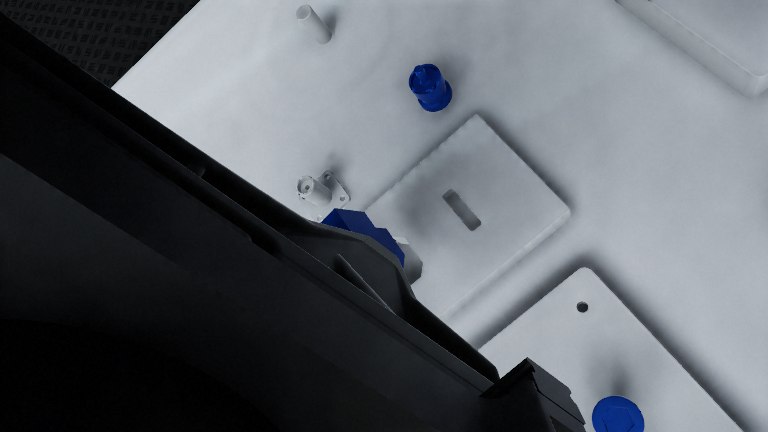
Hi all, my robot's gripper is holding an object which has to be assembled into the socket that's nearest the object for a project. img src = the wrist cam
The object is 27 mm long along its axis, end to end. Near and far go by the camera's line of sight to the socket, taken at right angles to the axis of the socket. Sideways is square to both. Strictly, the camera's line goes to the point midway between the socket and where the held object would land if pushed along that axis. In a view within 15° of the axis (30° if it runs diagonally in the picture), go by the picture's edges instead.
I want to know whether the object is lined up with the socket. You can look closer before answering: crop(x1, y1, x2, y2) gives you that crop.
crop(350, 220, 450, 320)
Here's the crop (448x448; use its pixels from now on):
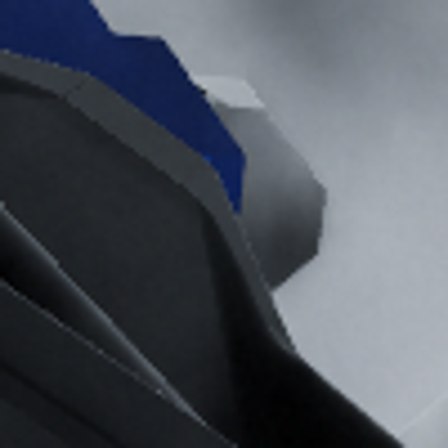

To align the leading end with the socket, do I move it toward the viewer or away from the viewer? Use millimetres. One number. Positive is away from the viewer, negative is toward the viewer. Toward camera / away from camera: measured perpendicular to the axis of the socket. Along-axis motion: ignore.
-0.2

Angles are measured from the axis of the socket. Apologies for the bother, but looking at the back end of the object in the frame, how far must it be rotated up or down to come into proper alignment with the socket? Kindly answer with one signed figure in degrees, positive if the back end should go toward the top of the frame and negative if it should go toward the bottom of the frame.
+14°

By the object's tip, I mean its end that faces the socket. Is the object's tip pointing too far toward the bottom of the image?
No

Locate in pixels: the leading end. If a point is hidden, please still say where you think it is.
[164, 132]

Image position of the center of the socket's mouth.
[234, 175]

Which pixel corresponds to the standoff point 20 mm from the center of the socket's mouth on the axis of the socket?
[137, 119]

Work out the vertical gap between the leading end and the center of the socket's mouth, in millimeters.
14.6

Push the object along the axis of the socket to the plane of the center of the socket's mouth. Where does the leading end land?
[234, 172]
